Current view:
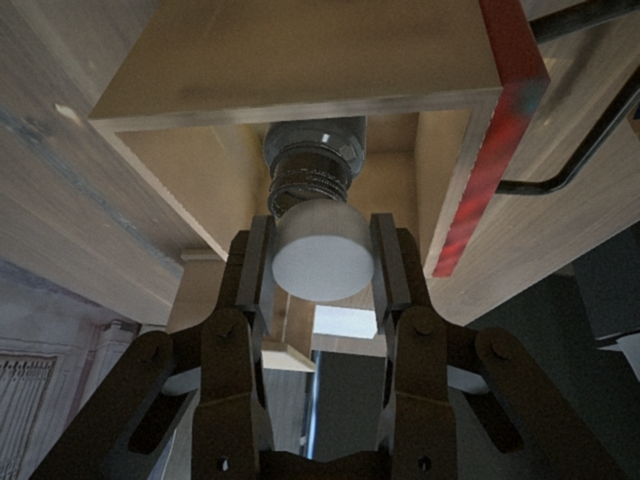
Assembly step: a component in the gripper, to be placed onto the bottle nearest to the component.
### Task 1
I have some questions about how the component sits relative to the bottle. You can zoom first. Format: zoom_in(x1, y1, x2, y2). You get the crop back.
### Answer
zoom_in(230, 100, 440, 310)
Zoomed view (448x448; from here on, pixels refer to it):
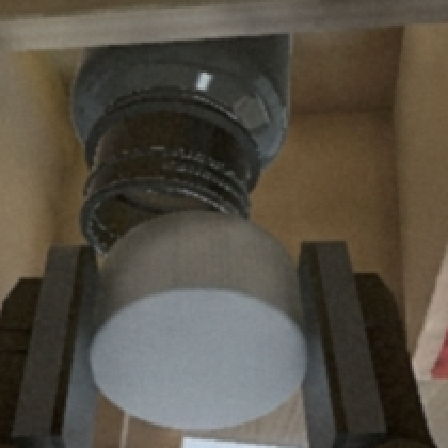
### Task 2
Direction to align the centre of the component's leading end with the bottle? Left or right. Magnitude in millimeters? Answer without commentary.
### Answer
left, 8 mm
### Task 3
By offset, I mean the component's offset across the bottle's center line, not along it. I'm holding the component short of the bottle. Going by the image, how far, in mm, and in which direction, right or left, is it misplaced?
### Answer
8 mm, right
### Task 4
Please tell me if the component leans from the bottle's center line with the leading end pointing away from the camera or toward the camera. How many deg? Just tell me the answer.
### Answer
away, 18°
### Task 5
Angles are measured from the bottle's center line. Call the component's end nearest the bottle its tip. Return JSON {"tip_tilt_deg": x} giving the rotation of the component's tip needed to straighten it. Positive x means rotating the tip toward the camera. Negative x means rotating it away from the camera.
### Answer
{"tip_tilt_deg": 18}
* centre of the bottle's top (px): (162, 237)
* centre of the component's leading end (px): (198, 290)
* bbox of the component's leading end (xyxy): [98, 210, 298, 355]
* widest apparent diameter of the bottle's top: 170 px
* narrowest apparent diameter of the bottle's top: 93 px
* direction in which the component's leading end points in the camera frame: [0.00, -0.70, 0.72]
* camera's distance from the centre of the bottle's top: 13.0 cm
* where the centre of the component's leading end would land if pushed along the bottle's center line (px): (203, 240)
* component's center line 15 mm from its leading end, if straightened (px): (190, 365)
